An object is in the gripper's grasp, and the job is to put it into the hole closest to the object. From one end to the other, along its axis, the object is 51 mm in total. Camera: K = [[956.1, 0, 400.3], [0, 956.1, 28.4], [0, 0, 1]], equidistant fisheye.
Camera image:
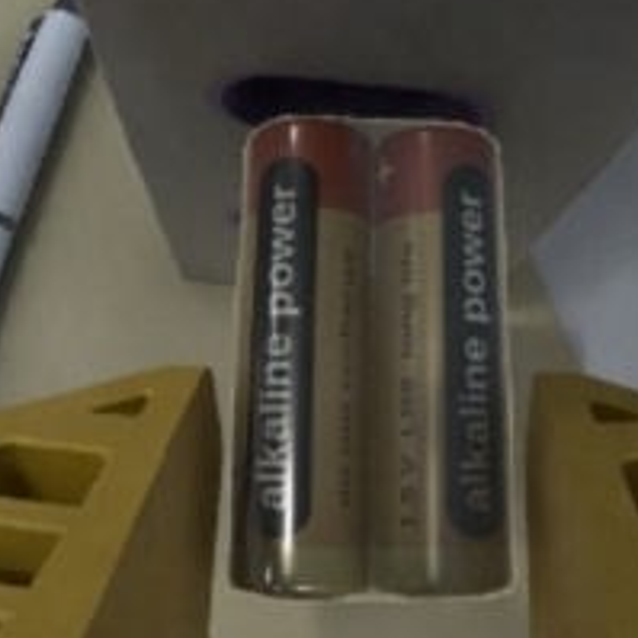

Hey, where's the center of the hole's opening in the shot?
(351, 113)

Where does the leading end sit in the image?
(375, 133)

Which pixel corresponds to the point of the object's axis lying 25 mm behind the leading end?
(374, 354)

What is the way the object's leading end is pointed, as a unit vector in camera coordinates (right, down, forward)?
[0.00, -0.87, 0.49]

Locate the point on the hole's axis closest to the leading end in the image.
(348, 143)

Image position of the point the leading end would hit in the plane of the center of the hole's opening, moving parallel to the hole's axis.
(377, 102)

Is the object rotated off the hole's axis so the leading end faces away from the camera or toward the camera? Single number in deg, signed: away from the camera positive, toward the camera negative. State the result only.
1.1

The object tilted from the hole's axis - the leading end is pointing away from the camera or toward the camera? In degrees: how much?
1.1° away

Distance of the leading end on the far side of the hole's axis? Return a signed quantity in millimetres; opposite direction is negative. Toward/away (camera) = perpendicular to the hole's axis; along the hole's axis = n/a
-3.7

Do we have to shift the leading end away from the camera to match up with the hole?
Yes

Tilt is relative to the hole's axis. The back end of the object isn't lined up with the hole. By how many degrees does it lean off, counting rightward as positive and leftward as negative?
+3.3°

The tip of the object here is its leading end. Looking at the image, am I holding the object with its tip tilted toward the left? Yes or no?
Yes
